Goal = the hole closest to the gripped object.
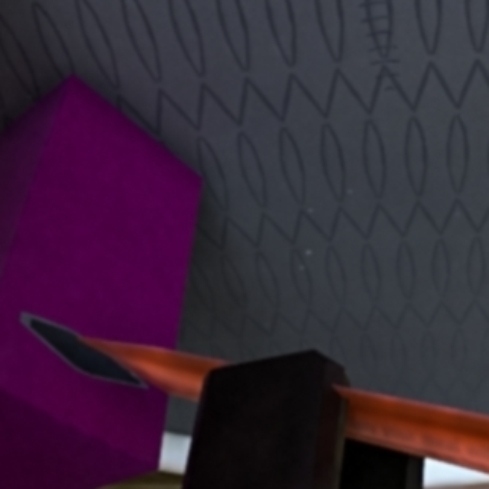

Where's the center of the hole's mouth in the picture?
[87, 357]
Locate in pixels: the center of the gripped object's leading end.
[123, 366]
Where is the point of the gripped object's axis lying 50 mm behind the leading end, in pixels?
[325, 413]
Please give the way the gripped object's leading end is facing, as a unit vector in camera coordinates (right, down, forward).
[-0.79, -0.15, 0.60]
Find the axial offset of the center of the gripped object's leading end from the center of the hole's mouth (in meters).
0.0048 m
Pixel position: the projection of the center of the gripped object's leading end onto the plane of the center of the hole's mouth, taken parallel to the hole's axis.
[108, 373]
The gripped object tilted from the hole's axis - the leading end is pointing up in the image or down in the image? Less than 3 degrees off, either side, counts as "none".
up
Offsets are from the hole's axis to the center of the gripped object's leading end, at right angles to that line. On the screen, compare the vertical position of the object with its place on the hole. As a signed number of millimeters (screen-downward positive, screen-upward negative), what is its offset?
+4.6 mm
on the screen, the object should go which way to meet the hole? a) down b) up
b
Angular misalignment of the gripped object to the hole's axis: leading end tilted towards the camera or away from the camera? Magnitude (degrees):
away, 14 degrees
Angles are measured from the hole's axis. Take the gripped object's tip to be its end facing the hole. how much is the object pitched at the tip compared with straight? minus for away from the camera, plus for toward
-14°
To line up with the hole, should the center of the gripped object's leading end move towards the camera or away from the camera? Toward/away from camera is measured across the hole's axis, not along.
towards
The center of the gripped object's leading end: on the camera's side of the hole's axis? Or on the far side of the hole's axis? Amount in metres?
far side, 0.0034 m
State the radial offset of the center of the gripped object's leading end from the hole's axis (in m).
0.0057 m
